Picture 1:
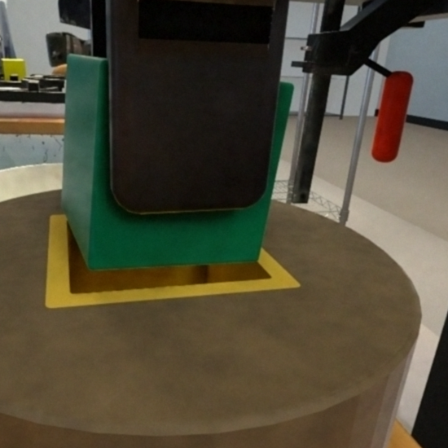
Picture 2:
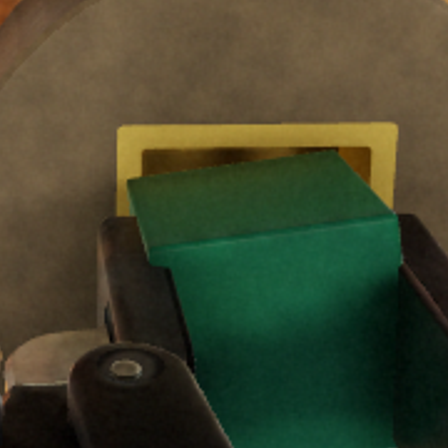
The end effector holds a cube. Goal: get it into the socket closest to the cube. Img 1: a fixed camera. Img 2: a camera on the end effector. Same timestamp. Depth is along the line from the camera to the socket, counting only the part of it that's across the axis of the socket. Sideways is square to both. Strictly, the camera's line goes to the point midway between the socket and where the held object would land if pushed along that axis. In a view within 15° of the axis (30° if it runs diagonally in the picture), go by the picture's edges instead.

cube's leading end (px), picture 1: (151, 233)
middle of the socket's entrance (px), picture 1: (156, 245)
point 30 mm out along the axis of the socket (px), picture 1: (161, 72)
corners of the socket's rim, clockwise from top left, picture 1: (66, 219), (211, 213), (273, 278), (69, 294)
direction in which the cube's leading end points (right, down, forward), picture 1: [-0.12, 0.93, 0.34]
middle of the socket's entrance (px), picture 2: (252, 254)
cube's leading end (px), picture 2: (241, 263)
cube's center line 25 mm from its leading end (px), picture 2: (279, 335)
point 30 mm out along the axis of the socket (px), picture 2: (298, 360)
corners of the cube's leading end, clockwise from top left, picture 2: (124, 177), (336, 148), (355, 347), (150, 375)
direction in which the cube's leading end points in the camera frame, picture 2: [-0.02, -0.18, 0.98]
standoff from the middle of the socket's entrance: 1.7 mm
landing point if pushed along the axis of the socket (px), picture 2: (239, 258)
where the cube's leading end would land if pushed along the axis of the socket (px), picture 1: (151, 241)

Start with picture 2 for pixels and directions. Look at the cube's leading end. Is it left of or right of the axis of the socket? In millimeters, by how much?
left, 1.9 mm

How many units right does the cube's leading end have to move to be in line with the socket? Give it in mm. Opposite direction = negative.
+1.9

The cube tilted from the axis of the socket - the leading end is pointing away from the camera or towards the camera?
away

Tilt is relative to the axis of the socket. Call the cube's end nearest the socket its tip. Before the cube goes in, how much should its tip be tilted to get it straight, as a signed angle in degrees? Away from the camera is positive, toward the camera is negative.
-4°

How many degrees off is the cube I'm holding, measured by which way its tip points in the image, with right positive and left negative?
-2°

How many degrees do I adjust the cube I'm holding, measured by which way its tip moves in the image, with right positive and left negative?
2°

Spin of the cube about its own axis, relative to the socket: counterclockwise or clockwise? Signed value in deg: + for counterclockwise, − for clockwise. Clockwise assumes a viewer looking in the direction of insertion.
+7

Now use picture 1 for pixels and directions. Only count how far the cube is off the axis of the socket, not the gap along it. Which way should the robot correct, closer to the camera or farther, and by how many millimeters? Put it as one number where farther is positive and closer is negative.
-1.6 mm
